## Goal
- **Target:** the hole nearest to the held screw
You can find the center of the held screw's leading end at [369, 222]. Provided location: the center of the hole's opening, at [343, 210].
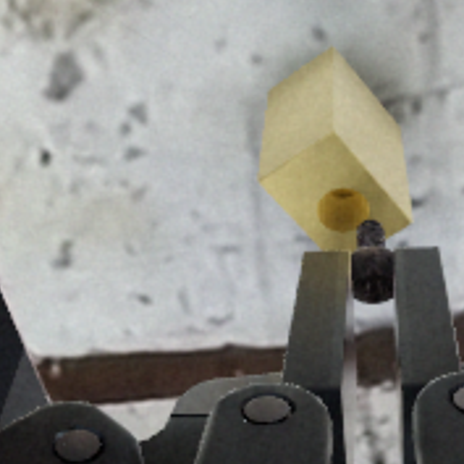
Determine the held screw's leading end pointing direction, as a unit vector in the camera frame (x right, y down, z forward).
[-0.02, -0.53, 0.85]
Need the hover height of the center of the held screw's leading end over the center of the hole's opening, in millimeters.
1.4 mm
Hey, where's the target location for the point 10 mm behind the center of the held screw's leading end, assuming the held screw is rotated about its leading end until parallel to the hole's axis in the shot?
[371, 260]
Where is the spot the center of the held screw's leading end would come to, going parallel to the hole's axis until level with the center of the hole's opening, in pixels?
[368, 217]
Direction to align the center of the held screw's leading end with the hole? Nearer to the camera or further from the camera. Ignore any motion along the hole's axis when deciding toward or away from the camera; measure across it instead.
Nearer
